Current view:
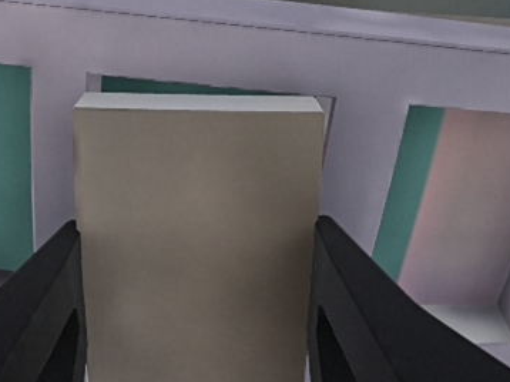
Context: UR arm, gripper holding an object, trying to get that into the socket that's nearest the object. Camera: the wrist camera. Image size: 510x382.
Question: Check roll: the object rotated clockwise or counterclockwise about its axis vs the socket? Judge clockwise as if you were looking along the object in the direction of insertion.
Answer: counterclockwise
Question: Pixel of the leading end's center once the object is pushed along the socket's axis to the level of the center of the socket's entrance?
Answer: x=198, y=218
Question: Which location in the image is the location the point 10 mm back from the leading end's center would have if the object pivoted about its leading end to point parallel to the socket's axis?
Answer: x=195, y=278
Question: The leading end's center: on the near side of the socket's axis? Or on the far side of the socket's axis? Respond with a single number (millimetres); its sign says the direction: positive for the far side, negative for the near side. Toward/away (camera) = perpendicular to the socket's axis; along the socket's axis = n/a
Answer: -2.0
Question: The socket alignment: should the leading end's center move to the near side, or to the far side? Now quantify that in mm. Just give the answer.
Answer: far side, 2.0 mm
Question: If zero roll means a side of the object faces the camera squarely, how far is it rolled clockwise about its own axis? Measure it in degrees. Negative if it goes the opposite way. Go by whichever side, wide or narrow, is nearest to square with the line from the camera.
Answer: -1.3
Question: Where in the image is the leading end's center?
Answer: x=197, y=242
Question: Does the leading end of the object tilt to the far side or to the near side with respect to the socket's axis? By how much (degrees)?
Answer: far side, 10.0 degrees
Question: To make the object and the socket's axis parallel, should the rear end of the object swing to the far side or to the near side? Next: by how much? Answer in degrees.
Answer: far side, 10.0 degrees
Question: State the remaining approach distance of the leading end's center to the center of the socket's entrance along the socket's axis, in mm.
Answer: 7.4 mm
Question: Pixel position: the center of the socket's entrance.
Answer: x=195, y=227
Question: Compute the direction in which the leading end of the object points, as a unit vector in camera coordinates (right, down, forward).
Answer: [-0.03, -0.15, 0.99]
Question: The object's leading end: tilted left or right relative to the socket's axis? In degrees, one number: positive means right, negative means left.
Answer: -0.4
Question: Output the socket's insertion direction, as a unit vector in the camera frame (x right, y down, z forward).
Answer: [-0.01, -0.32, 0.95]
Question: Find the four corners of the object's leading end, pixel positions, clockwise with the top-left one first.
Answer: x=82, y=91, x=315, y=95, x=297, y=364, x=96, y=360
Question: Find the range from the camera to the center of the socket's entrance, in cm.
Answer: 12.7 cm
